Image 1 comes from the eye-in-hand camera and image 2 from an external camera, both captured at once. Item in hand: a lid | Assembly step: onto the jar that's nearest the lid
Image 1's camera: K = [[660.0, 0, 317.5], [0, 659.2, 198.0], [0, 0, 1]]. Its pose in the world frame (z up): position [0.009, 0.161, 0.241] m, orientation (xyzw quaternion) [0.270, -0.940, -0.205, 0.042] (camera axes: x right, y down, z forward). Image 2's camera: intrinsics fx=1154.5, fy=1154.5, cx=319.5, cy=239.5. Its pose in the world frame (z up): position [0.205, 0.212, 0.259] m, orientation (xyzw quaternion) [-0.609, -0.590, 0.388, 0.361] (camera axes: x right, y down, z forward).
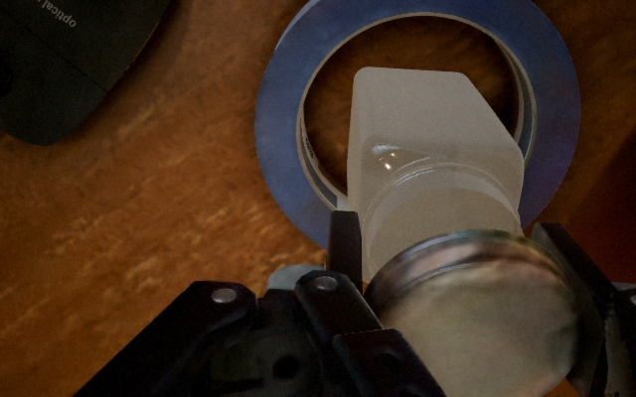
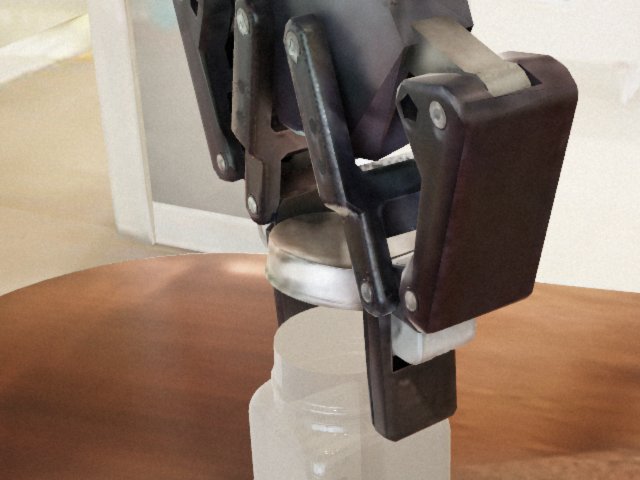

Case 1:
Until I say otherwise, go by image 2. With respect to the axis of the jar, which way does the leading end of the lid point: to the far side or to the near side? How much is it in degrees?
near side, 6°
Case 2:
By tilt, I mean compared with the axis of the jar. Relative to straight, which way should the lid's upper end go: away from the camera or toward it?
Its upper end should go toward the camera.
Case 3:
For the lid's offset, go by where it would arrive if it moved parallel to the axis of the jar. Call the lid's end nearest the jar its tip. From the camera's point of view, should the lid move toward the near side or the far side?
Toward the near side.
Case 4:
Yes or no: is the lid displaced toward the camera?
No
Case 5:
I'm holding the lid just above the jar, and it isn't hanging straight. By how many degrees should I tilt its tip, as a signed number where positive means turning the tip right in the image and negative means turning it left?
6°
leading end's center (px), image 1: (463, 313)
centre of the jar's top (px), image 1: (447, 260)
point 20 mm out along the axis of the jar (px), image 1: (461, 308)
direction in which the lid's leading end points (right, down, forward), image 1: [0.00, -0.54, 0.84]
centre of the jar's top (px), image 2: (344, 336)
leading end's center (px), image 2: (353, 277)
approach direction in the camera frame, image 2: [0.05, 0.90, 0.44]
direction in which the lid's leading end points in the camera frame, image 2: [-0.06, 0.94, 0.34]
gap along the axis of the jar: 15.0 mm
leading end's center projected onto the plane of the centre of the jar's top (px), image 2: (355, 328)
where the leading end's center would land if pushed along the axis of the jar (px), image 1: (452, 277)
